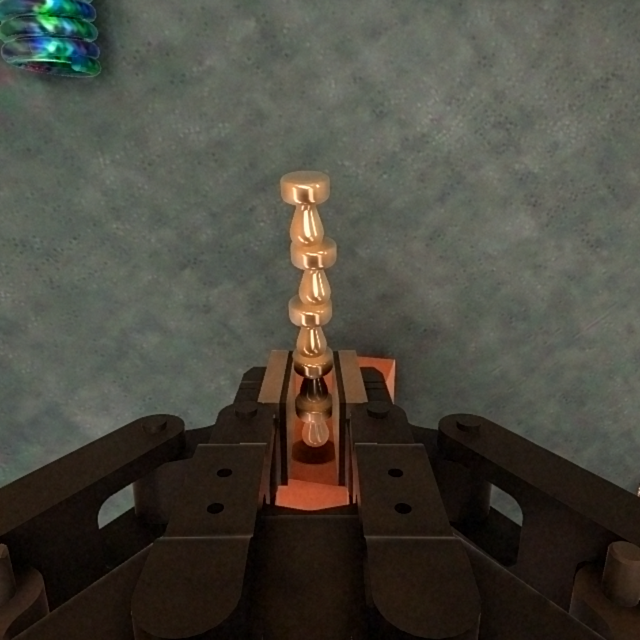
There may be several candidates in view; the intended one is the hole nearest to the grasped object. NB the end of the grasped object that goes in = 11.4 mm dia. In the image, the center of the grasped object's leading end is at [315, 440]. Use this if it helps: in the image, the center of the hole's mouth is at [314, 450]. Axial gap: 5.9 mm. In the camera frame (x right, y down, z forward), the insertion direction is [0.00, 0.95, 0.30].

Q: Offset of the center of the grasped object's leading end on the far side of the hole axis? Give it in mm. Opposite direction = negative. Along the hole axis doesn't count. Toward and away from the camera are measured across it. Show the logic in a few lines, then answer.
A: Leading end at [315, 440], hole at [314, 450]
Gap along the axis ≈ 5.9 mm
Pushed straight in, it lands at [315, 456]
Its miss has a component of 6.1 px closer to the camera
Scale that way ≈ 1.68 px/mm
Offset = 6.1 / 1.68 = 3.6 mm
Answer: -3.6

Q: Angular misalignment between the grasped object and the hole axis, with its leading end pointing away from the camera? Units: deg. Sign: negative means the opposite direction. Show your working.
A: If it were straight, the grasped object would be seen about 60° from end-on
It's seen about 46° from end-on
Its tail end leans 60 - 46 = 14° closer to the camera, so its leading end points farther from the camera
Answer: 14

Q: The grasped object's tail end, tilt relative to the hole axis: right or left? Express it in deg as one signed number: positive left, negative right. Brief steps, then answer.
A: Leading end at [315, 440]
50 mm back along its center line: [310, 299]
If it were straight, that would be at [314, 282]
The difference has a component of 3.9 px left
At about 3.67 px/mm, that's 3.9 / 3.67 = 1.1 mm
Its tail end leans asin(1.1 / 50) = 1° that way, so its leading end points right
Answer: 1

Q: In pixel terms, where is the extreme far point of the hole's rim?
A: [314, 438]

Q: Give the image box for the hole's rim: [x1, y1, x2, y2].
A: [290, 438, 338, 464]

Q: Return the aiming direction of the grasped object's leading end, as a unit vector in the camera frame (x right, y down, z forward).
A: [0.02, 0.85, 0.52]
